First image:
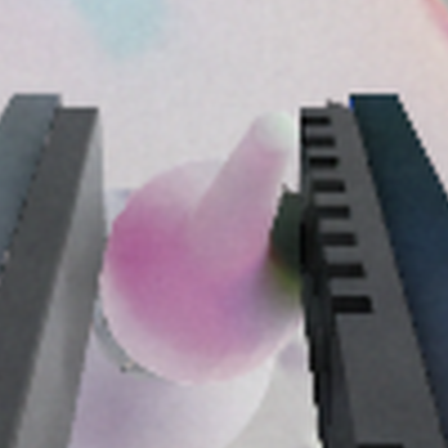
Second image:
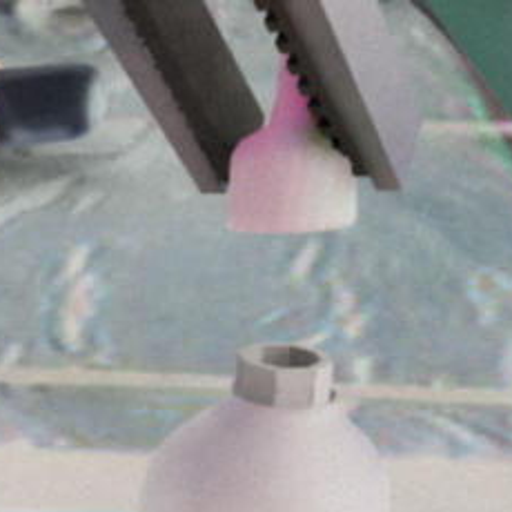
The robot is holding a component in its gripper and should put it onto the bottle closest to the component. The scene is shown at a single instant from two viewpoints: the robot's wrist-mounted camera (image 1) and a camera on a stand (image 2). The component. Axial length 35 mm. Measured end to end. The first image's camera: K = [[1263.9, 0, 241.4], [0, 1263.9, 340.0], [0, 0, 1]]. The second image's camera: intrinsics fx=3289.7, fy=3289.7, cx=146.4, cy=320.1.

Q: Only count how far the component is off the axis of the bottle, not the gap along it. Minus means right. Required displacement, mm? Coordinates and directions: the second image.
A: -0.8 mm
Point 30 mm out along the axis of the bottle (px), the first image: [226, 226]

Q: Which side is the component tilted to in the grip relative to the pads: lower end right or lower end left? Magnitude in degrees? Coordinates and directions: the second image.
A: Left, 7°
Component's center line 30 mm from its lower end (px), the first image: [254, 158]
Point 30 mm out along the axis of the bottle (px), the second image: [303, 136]
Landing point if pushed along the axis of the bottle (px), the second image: [278, 360]
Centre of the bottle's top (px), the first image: [164, 304]
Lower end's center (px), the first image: [198, 289]
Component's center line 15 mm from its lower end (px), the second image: [294, 114]
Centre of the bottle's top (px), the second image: [284, 356]

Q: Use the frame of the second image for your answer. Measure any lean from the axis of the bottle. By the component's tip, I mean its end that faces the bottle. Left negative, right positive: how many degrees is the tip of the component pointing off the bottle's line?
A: 2°

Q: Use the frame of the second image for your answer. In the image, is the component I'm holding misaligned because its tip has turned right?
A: Yes
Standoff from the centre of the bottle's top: 18.1 mm

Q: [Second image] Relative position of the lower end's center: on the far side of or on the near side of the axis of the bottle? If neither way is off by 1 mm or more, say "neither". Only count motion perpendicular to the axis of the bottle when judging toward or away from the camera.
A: Near side

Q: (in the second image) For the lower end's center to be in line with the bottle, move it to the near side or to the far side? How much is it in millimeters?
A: Far side, 2.1 mm
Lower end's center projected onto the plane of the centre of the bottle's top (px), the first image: [164, 327]

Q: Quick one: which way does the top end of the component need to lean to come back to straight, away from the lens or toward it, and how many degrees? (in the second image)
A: Toward the lens, 5°
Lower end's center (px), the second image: [289, 228]

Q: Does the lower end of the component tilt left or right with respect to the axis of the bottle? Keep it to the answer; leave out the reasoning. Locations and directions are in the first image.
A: Right

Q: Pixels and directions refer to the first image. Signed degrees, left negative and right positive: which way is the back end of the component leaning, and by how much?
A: -4°

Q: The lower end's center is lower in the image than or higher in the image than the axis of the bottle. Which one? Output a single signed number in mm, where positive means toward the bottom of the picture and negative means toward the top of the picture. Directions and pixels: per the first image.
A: 2.3

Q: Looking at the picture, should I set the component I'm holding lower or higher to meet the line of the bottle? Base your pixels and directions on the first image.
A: higher
